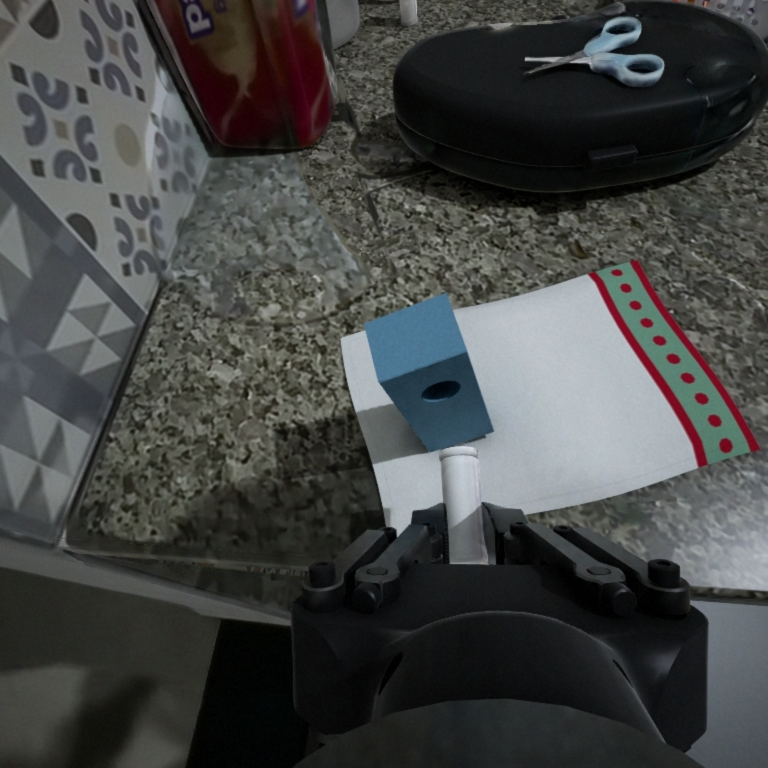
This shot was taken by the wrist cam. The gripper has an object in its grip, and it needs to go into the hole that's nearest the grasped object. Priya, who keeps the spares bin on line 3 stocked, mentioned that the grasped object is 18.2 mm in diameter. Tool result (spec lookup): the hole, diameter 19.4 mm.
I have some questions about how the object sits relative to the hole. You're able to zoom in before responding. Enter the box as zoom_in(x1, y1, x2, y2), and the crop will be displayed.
zoom_in(370, 300, 660, 590)
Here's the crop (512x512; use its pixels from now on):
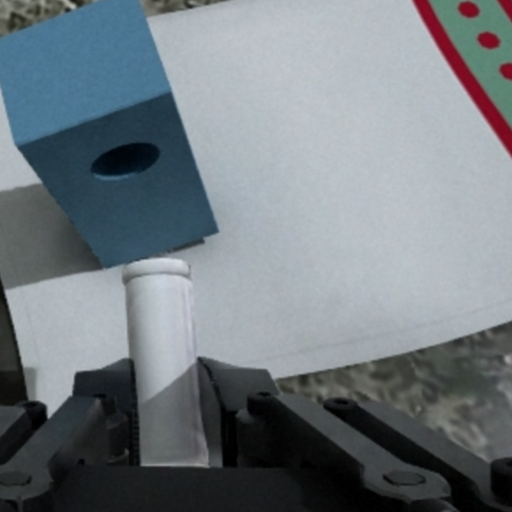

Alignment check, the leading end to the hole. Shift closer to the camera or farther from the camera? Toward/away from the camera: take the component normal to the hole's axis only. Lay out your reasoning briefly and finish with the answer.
Leading end at [156, 268], hole at [125, 161]
Gap along the axis ≈ 29.1 mm
Pushed straight in, it lands at [126, 172]
Its miss has a component of 10.4 px farther from the camera
Scale that way ≈ 1.63 px/mm
Offset = 10.4 / 1.63 = 6.4 mm
=> closer

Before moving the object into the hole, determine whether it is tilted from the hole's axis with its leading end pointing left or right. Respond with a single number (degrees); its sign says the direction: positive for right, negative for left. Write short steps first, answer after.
Leading end at [156, 268]
30 mm back along its center line: [165, 385]
If it were straight, that would be at [191, 380]
The difference has a component of 26.6 px left
At about 4.09 px/mm, that's 26.6 / 4.09 = 6.5 mm
Its rear end leans asin(6.5 / 30) = 13° that way, so its leading end points right
=> +13
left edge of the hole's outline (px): [90, 172]
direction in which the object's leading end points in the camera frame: [-0.01, -0.91, 0.42]
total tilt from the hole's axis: 13°
